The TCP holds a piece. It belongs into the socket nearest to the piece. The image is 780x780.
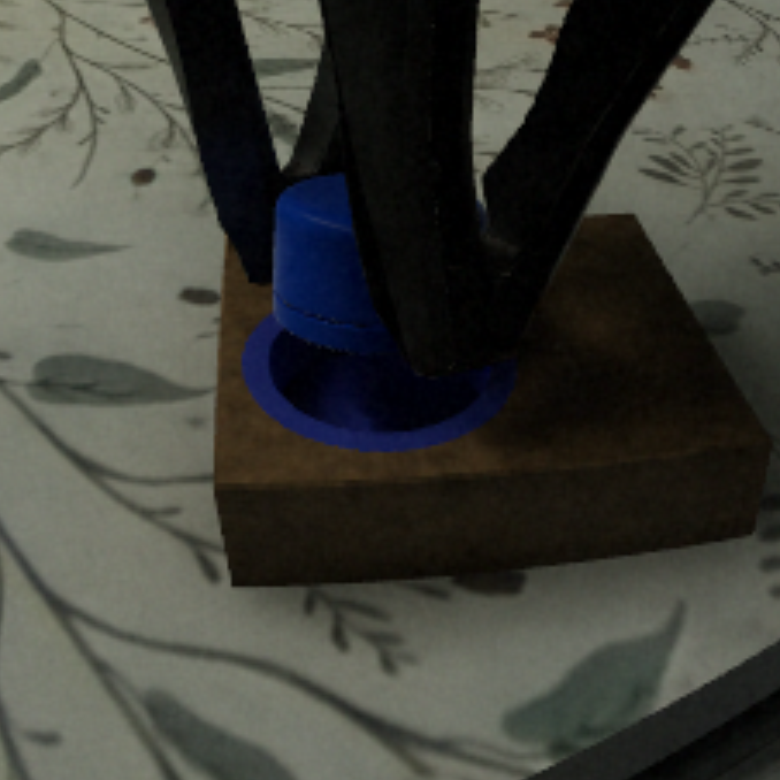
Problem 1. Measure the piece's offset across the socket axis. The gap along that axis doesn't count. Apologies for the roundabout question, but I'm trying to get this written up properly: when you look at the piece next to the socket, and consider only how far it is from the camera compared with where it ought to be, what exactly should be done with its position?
Move it closer to the camera

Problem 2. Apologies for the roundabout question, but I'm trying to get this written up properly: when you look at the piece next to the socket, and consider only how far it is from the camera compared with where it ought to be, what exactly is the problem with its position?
It's too far from the camera

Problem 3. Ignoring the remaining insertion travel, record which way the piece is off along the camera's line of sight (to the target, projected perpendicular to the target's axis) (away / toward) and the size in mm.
Away, 2.2 mm

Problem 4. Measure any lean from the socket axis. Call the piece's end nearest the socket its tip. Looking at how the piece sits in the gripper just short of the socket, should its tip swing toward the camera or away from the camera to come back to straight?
Its tip should swing 14° away from the camera.
